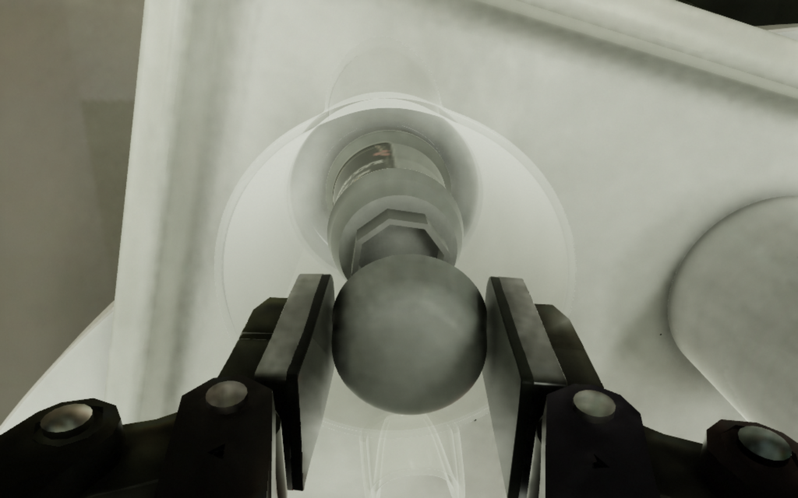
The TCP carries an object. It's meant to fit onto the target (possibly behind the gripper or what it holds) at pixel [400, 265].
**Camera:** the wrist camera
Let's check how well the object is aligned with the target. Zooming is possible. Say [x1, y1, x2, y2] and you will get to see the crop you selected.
[260, 170, 530, 440]
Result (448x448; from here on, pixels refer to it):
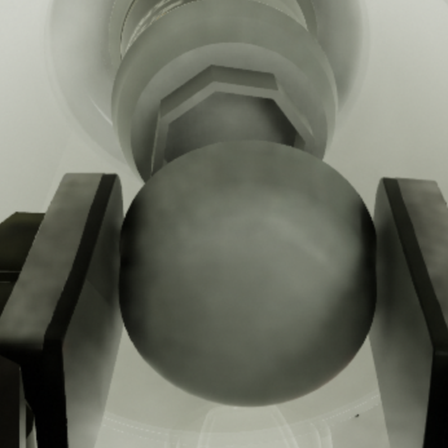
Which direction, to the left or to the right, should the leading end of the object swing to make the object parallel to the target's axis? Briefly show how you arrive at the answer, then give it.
Leading end at (247, 258)
10 mm back along its center line: (246, 304)
If it were straight, that would be at (254, 301)
The difference has a component of 8.3 px to the left
At about 9.05 px/mm, that's 8.3 / 9.05 = 0.9 mm
Its tail end leans asin(0.9 / 10) = 5° that way, so its leading end points to the right
Answer: Left
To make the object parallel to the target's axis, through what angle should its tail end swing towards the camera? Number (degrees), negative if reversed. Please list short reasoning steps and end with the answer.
If it were straight, the object would be seen about 29° from end-on
It's seen about 31° from end-on
Its tail end leans 31 - 29 = 2° further from the camera, so its leading end points nearer to the camera
Answer: 2
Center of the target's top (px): (232, 159)
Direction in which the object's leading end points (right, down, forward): [0.03, -0.40, 0.92]
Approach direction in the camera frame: [-0.06, -0.36, 0.93]
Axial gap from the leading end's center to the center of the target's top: 30.5 mm
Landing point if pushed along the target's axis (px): (232, 160)
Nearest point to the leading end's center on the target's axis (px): (248, 257)
